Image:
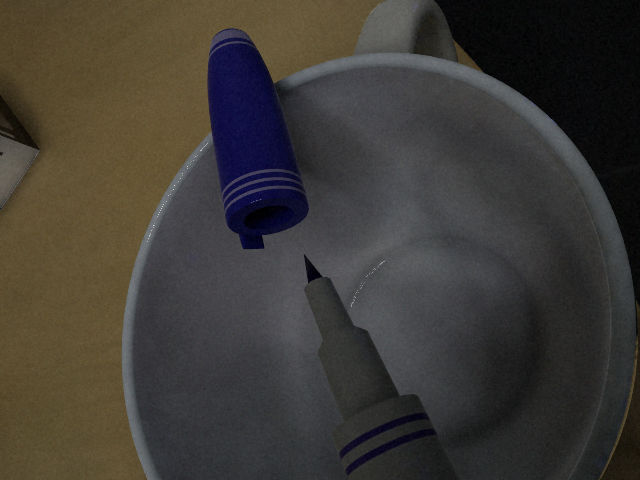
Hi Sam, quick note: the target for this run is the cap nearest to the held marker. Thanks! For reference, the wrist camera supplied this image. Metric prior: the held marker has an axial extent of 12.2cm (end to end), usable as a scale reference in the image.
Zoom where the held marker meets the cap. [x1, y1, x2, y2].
[140, 120, 410, 390]
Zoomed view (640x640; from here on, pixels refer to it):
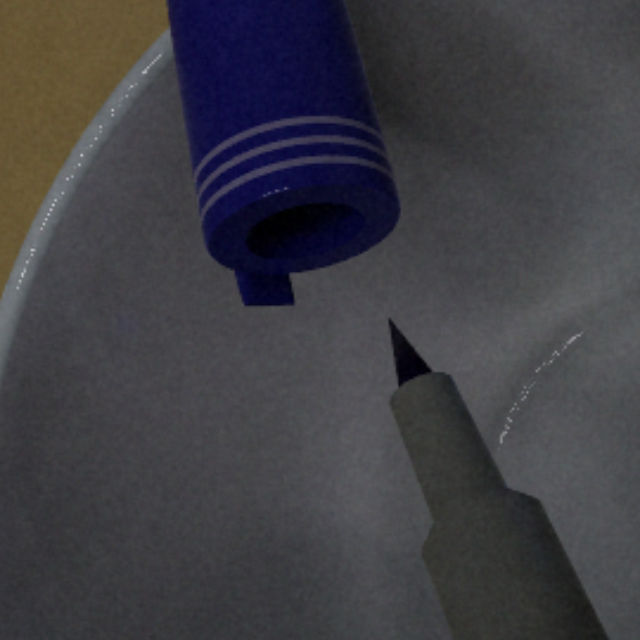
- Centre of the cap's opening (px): (305, 232)
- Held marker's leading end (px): (387, 316)
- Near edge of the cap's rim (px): (297, 205)
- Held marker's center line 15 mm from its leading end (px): (453, 464)
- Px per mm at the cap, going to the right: 11.0
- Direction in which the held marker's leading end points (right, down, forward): [-0.36, -0.76, 0.53]
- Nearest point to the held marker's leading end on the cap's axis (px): (330, 345)
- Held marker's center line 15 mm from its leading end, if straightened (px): (428, 485)
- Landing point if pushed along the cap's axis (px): (360, 200)

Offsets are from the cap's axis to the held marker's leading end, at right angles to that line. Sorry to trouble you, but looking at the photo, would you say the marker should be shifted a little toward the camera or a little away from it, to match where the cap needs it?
away

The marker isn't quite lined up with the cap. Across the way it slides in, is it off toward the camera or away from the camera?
toward

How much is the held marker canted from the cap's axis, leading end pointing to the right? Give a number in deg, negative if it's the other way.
-8

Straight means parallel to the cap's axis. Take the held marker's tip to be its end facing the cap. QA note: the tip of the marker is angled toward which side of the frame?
Left

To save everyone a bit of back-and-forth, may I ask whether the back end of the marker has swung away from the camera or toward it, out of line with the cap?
Toward

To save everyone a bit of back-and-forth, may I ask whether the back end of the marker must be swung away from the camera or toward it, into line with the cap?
Away
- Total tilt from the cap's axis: 14°
